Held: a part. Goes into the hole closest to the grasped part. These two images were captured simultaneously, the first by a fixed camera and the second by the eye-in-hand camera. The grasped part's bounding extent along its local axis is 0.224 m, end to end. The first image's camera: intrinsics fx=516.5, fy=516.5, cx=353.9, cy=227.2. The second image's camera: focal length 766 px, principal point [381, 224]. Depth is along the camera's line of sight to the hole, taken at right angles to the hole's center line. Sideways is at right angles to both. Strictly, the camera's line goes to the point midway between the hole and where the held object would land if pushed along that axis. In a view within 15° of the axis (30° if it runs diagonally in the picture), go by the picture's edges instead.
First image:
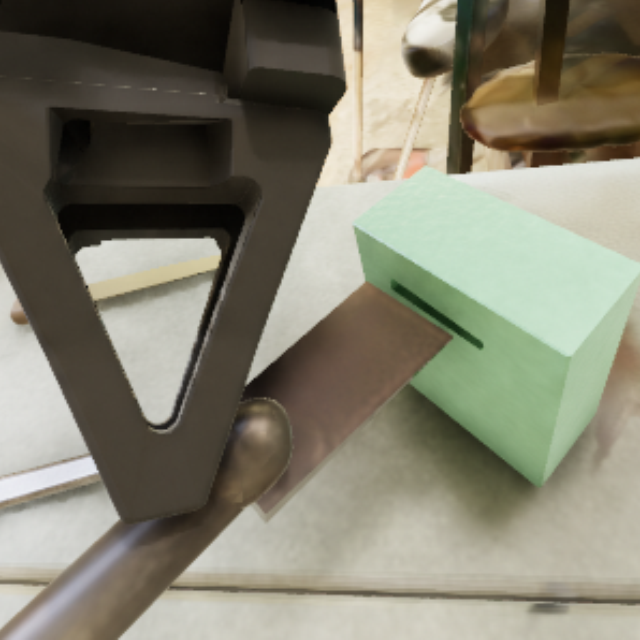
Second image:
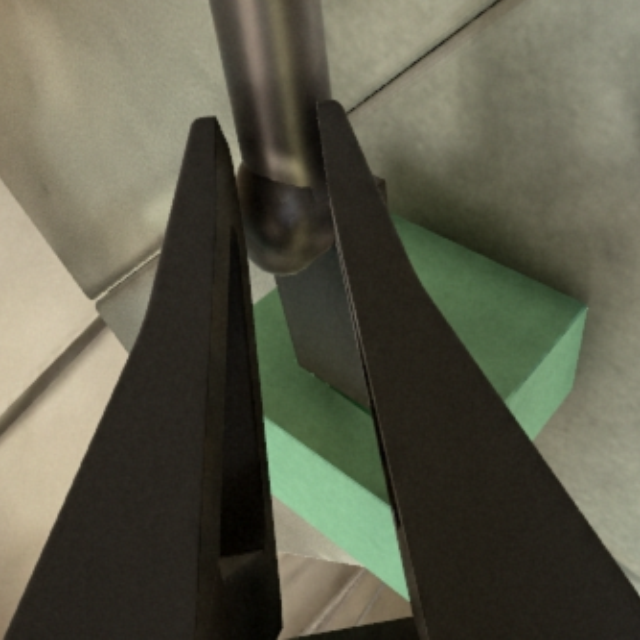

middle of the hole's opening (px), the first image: [433, 312]

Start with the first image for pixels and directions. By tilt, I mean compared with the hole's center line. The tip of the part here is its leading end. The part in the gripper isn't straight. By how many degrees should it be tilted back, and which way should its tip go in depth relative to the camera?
3°, tip toward the camera

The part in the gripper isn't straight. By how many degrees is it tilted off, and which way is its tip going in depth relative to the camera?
3°, tip away from the camera

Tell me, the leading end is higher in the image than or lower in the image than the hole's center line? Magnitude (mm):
higher, 6 mm
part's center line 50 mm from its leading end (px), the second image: [318, 211]
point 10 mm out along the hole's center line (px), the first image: [409, 335]
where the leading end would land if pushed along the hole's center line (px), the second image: [351, 412]
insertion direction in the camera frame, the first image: [0.72, -0.56, 0.42]
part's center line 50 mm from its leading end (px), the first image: [264, 446]
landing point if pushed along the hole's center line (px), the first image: [421, 295]
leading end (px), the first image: [407, 307]
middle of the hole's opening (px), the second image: [349, 390]

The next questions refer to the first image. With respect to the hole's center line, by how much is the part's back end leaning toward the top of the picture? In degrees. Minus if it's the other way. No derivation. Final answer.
-1
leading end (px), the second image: [350, 395]
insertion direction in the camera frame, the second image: [0.03, 0.78, 0.62]

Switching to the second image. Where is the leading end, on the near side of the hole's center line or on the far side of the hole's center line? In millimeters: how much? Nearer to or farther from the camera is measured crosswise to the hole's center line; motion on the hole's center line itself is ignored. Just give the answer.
near side, 6 mm

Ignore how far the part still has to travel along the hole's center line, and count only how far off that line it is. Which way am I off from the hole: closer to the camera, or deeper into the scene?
Closer to the camera.

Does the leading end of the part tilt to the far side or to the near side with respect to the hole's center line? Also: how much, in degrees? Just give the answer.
near side, 1°

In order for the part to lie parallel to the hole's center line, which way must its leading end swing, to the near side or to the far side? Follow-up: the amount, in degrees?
far side, 1°
